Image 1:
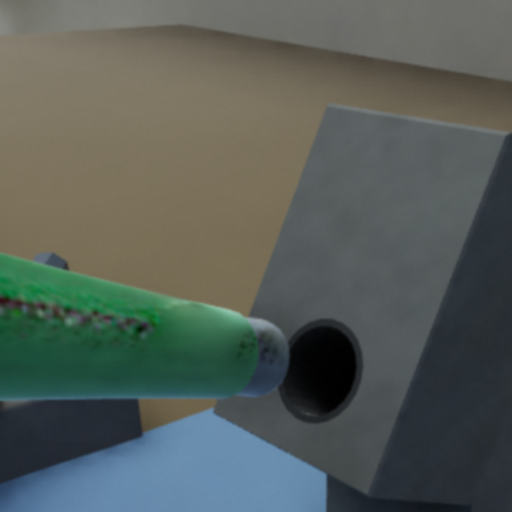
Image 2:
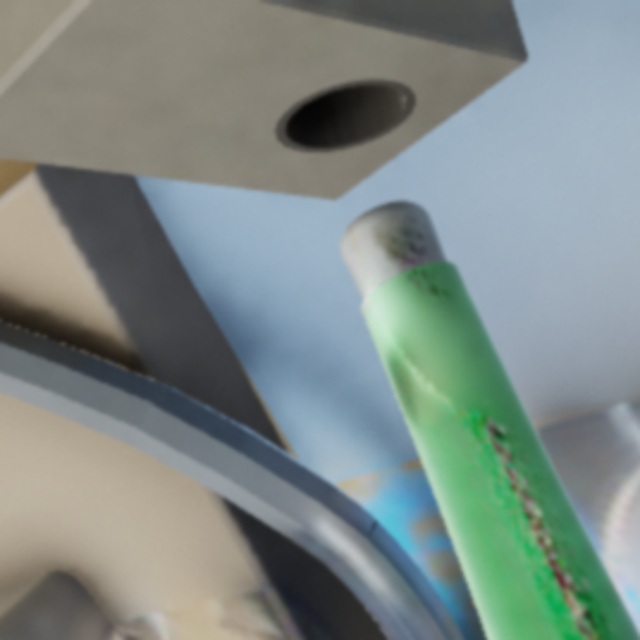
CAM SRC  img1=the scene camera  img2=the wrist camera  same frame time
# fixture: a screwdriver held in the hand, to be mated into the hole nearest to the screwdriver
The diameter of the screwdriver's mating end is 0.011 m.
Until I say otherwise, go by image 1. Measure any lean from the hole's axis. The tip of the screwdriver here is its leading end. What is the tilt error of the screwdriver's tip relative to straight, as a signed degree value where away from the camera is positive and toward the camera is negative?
+6°
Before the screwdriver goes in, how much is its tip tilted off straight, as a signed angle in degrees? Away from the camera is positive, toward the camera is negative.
+6°
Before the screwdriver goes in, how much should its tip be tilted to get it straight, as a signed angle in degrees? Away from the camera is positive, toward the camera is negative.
-6°
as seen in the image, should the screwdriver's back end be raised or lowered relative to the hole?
it should be raised.
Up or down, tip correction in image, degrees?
Down 6°
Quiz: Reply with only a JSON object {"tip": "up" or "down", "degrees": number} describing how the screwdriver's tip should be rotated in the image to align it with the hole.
{"tip": "down", "degrees": 6}
